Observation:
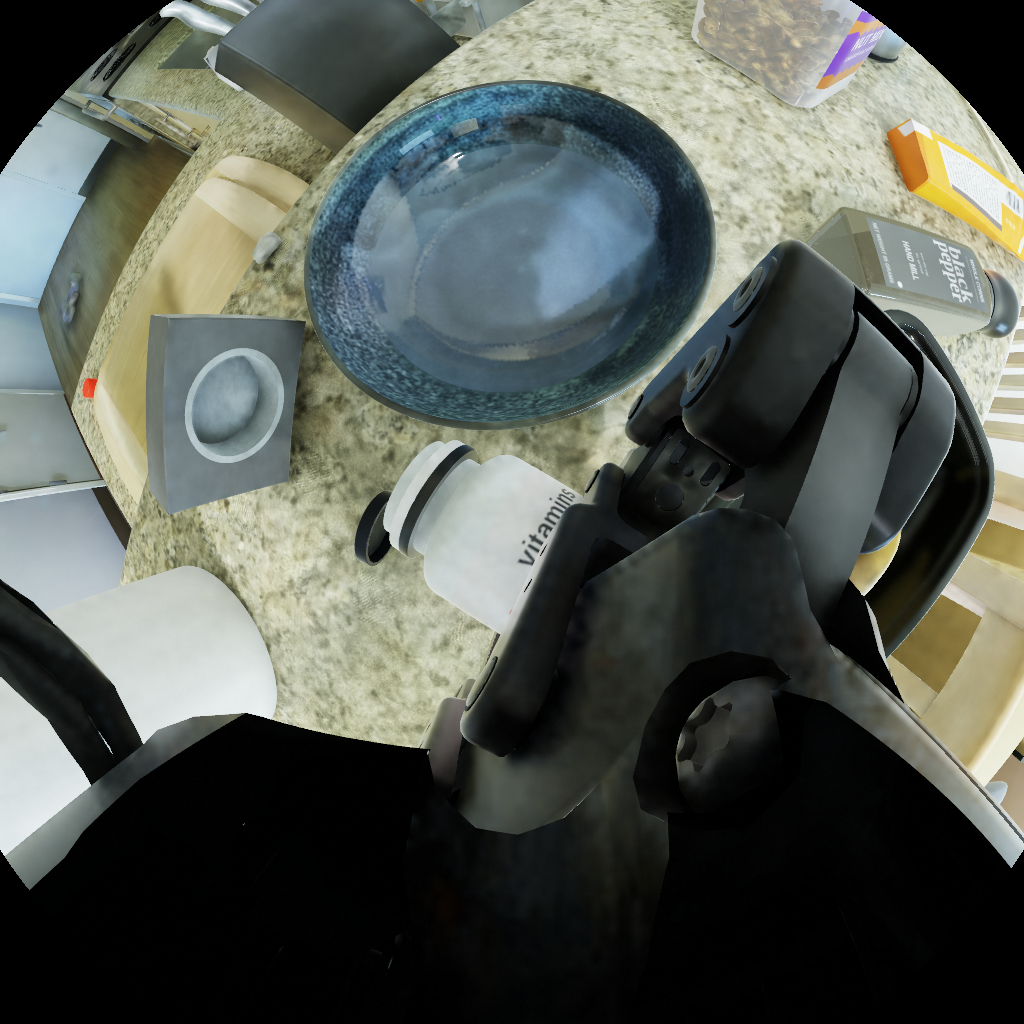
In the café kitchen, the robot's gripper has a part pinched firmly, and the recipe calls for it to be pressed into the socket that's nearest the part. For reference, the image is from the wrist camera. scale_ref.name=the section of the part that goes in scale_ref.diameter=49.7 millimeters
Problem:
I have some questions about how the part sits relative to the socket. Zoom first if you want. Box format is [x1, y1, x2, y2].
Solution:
[130, 210, 680, 760]
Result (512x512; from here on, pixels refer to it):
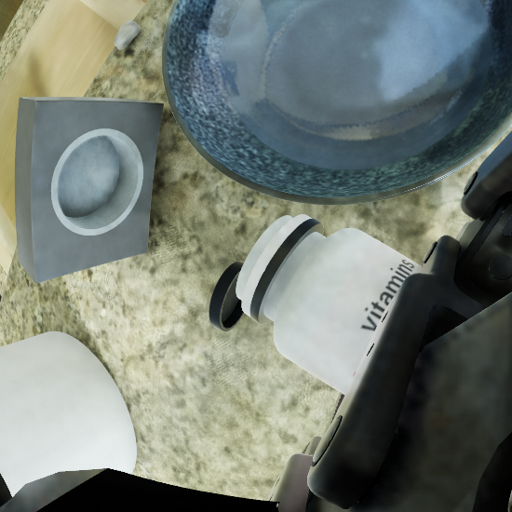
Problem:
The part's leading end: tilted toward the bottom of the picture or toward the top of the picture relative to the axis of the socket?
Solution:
up
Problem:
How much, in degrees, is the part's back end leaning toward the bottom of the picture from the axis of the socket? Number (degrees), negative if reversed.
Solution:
6
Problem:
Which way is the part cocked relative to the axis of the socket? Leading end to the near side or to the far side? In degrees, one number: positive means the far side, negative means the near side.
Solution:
-15
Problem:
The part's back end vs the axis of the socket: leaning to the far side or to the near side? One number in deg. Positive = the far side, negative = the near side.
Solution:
15
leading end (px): (265, 257)
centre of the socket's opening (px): (99, 183)
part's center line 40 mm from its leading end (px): (363, 318)
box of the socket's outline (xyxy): [57, 135, 138, 229]
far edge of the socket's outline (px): (132, 199)
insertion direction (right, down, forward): [-0.86, -0.39, 0.33]
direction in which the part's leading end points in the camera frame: [-0.85, -0.52, 0.08]
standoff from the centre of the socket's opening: 0.1220 m
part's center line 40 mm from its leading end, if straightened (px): (365, 304)
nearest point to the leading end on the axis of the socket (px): (263, 265)
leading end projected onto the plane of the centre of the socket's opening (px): (101, 178)
